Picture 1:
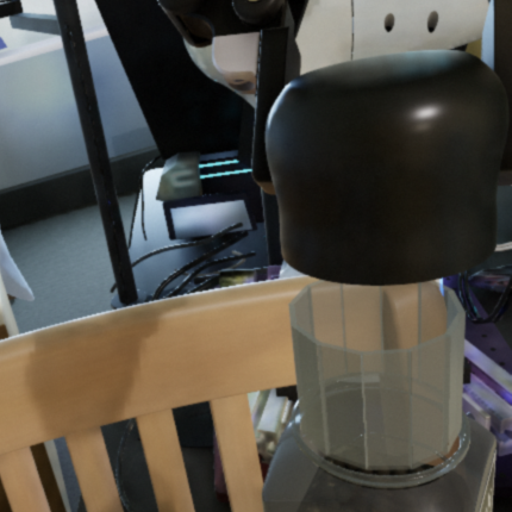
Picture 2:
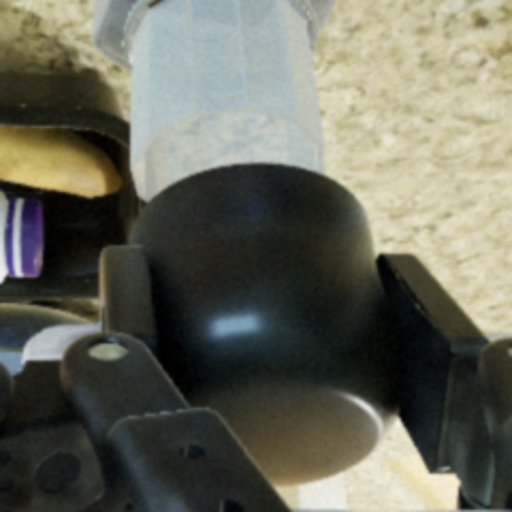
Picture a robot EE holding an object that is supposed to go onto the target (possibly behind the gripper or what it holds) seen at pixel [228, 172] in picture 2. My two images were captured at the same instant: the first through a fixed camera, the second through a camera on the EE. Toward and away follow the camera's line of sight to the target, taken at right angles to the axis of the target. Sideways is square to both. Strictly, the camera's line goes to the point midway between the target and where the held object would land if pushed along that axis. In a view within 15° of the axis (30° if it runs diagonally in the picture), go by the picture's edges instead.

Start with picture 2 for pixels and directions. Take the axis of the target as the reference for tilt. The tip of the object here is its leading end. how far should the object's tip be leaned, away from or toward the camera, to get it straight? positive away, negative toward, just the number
-4°

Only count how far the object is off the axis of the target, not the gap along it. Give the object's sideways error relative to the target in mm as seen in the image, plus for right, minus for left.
+2.9 mm
